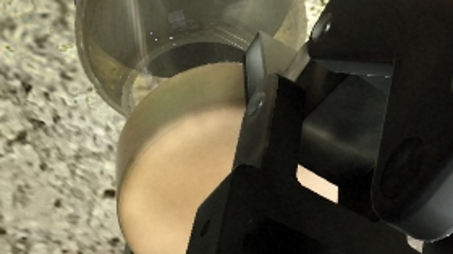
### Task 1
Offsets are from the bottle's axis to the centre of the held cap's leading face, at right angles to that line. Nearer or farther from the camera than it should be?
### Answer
farther
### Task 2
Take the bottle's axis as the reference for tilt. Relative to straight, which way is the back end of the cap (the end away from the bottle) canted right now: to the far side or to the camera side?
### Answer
Camera side
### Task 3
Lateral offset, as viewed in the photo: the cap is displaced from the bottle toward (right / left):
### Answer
Right
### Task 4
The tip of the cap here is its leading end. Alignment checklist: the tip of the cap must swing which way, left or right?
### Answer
right
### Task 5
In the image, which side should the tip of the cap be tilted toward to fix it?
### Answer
Right
